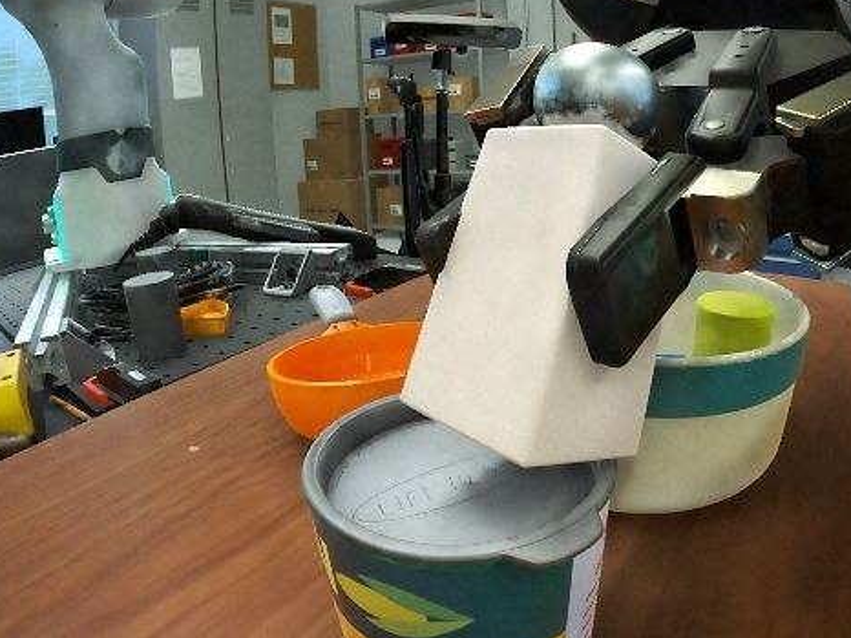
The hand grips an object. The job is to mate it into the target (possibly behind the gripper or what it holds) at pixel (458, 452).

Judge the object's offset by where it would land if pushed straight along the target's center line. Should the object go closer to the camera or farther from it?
Farther
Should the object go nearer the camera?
No
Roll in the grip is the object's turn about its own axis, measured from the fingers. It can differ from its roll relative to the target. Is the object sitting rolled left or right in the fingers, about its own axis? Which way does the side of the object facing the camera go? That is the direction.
Left
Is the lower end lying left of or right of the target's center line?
Right
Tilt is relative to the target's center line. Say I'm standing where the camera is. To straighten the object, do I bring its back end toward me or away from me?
Toward
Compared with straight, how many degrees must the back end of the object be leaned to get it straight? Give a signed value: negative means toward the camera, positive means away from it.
-16°
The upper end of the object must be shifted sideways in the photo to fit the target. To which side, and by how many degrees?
Left, 15°
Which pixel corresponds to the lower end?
(518, 432)
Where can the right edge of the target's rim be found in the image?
(599, 447)
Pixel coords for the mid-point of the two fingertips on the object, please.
(507, 298)
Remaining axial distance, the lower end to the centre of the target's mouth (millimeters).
8 mm
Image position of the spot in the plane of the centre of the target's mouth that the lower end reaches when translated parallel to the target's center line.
(518, 466)
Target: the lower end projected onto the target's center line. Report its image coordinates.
(457, 419)
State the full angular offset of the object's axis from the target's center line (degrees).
22
